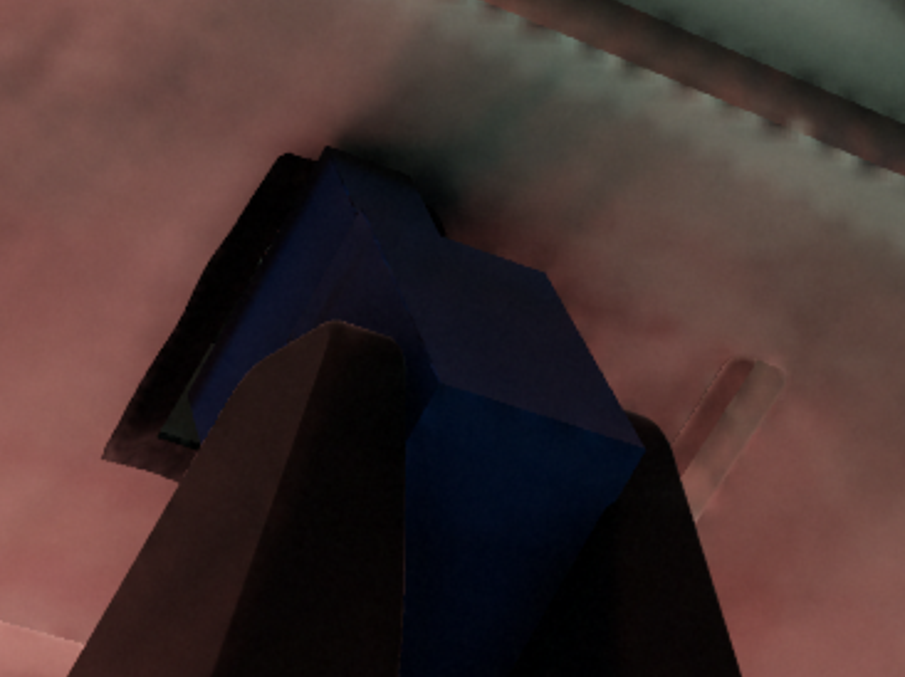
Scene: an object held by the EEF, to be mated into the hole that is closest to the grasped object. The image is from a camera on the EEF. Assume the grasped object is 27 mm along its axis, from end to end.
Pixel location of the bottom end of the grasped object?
(321, 293)

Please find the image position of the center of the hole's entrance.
(298, 341)

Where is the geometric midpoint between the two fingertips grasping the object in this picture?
(422, 386)

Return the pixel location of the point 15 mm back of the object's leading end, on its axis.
(381, 446)

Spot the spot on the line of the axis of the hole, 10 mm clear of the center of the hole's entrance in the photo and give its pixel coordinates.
(320, 450)

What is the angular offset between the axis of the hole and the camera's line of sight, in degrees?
37

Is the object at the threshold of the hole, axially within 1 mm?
Yes

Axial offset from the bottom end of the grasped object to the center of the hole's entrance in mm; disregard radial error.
1.0 mm

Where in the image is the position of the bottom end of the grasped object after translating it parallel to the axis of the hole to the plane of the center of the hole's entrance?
(319, 283)

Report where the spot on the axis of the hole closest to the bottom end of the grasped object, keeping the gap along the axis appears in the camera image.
(300, 351)

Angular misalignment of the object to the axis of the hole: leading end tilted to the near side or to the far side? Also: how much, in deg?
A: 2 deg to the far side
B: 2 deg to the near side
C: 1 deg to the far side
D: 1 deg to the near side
A

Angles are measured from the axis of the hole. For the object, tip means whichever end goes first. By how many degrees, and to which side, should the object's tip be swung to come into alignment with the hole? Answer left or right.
5 degrees, right

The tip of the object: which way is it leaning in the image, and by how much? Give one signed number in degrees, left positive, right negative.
5°

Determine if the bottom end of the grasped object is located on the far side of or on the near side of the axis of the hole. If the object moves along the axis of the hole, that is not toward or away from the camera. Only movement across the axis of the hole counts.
Near side

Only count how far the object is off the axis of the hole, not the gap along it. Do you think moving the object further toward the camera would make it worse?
Yes
